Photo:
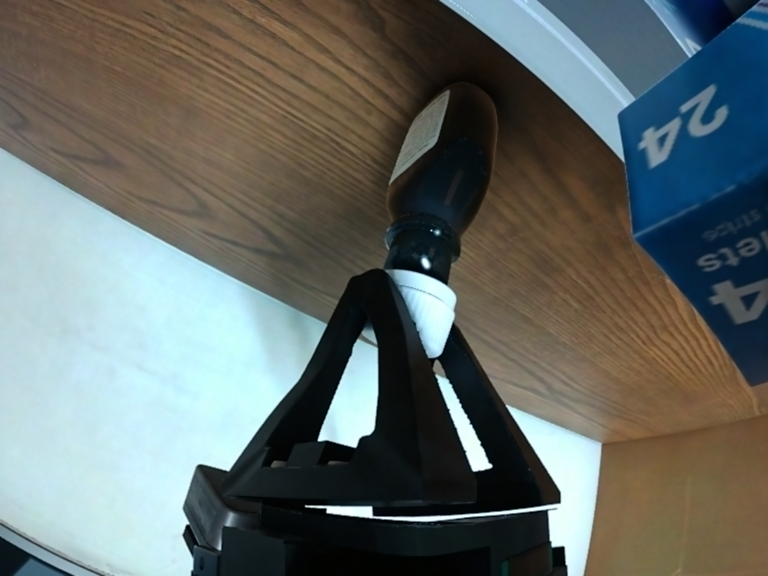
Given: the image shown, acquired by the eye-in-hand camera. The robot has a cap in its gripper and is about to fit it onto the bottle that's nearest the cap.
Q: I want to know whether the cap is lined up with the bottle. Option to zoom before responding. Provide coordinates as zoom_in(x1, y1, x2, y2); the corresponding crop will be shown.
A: zoom_in(340, 190, 490, 340)
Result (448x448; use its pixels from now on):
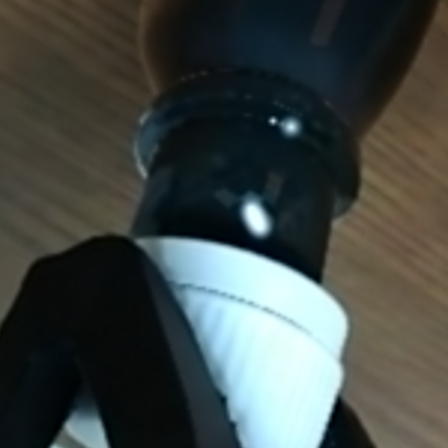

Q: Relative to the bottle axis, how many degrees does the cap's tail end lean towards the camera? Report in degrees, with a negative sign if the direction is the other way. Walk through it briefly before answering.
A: Leading end at [230, 293]
10 mm back along its center line: [205, 370]
If it were straight, that would be at [212, 366]
The difference has a component of 6.7 px further from the camera
At about 3.93 px/mm, that's 6.7 / 3.93 = 1.7 mm
Its tail end leans asin(1.7 / 10) = 10° that way, so its leading end points nearer to the camera
Final answer: -10

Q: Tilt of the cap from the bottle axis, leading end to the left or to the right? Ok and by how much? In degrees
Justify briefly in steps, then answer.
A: Leading end at [230, 293]
10 mm back along its center line: [205, 370]
If it were straight, that would be at [212, 366]
The difference has a component of 5.3 px to the left
At about 8.67 px/mm, that's 5.3 / 8.67 = 0.6 mm
Its tail end leans asin(0.6 / 10) = 3° that way, so its leading end points to the right
Final answer: right, 3°

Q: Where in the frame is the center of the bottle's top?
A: [222, 267]

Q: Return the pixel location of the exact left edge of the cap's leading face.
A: [114, 258]

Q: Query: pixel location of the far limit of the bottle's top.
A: [211, 315]

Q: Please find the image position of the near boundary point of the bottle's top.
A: [235, 211]

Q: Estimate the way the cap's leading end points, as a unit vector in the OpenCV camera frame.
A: [0.31, -0.89, 0.33]

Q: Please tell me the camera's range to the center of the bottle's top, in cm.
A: 14.2 cm

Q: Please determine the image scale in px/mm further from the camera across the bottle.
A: 4.4

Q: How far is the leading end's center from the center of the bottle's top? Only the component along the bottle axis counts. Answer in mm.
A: 3.5 mm

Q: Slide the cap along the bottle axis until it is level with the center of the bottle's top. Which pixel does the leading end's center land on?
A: [236, 269]
